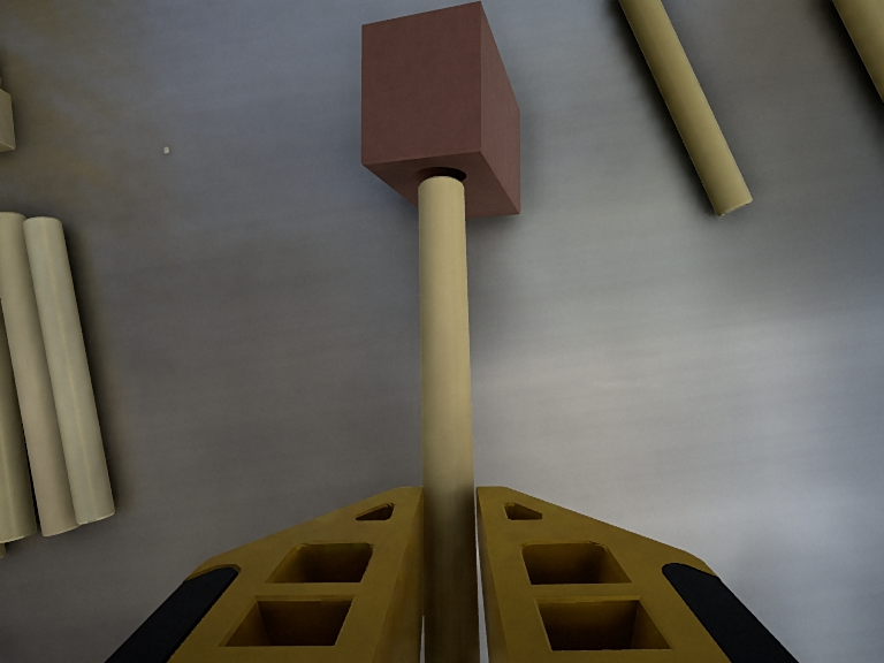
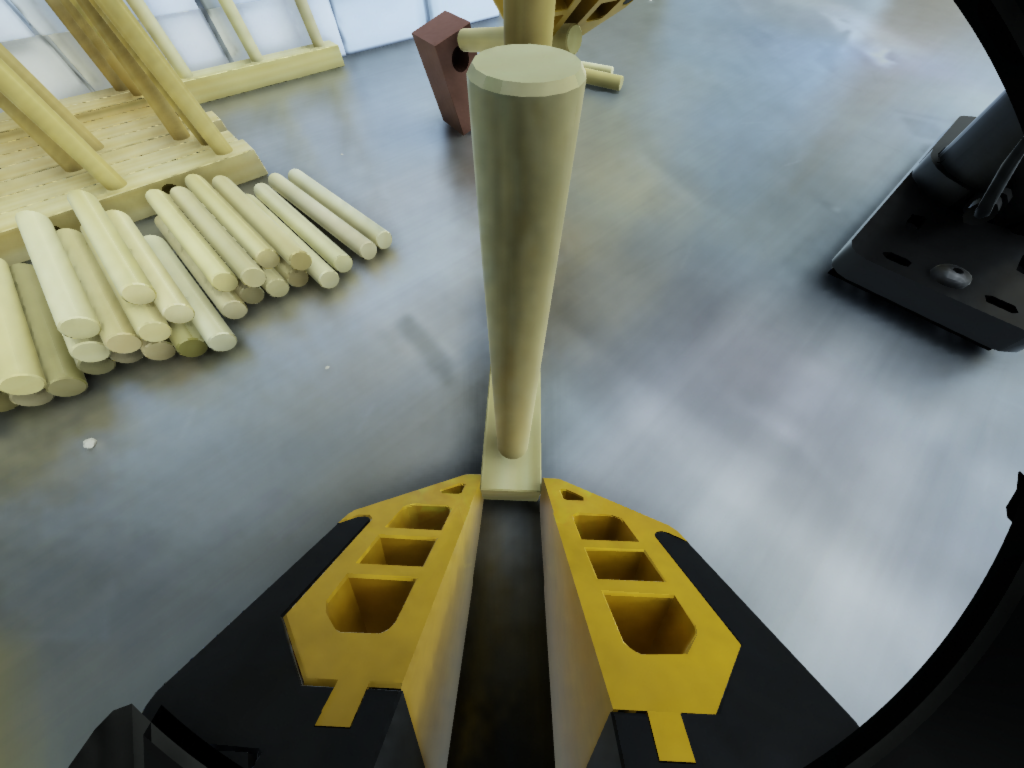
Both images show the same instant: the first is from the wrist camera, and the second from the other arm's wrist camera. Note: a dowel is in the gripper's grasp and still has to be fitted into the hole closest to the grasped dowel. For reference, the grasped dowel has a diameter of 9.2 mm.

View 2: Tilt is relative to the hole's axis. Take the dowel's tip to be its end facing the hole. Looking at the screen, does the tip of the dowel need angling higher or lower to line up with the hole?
Higher

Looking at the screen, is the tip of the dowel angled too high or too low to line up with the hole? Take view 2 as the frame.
Too low

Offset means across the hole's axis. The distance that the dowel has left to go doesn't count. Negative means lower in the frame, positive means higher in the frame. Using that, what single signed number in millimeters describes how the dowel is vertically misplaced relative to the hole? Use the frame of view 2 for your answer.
+8.1 mm

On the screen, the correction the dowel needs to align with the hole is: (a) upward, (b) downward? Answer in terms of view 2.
(b) downward

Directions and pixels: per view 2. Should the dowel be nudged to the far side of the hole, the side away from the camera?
Yes

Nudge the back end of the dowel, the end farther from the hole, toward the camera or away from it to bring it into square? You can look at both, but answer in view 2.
Away from it
